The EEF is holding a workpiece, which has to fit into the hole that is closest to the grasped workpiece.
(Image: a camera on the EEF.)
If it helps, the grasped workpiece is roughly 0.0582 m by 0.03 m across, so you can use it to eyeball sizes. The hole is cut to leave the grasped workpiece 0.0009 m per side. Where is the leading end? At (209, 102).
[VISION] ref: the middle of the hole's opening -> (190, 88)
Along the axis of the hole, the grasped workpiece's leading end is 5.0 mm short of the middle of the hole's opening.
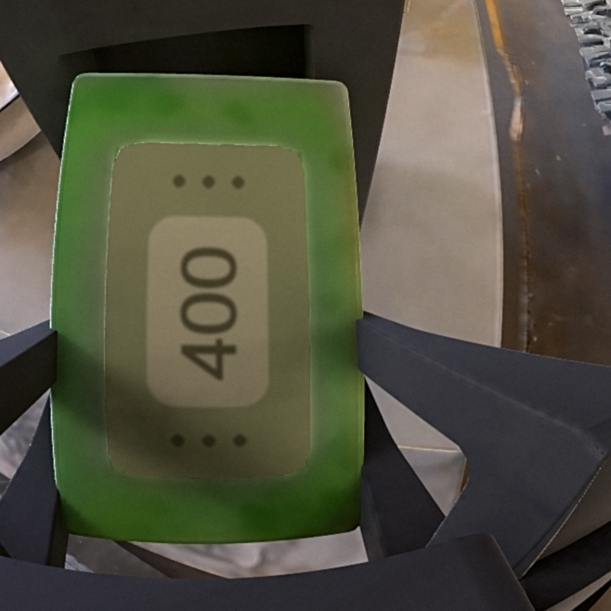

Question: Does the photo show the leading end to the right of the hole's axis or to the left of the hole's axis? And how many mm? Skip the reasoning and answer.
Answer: Right, 5 mm

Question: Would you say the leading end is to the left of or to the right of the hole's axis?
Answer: Right

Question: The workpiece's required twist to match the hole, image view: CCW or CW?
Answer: CCW

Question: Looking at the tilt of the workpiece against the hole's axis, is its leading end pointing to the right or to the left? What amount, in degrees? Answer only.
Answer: Left, 0.4°

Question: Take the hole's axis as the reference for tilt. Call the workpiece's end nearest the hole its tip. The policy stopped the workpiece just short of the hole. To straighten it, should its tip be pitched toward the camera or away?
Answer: Its tip should be pitched away from the camera.

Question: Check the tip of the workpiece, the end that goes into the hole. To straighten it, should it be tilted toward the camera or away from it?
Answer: Away from it
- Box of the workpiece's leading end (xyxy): [73, 70, 347, 130]
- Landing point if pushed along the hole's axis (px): (210, 88)
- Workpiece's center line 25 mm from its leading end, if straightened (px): (207, 191)
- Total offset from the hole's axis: 5 mm
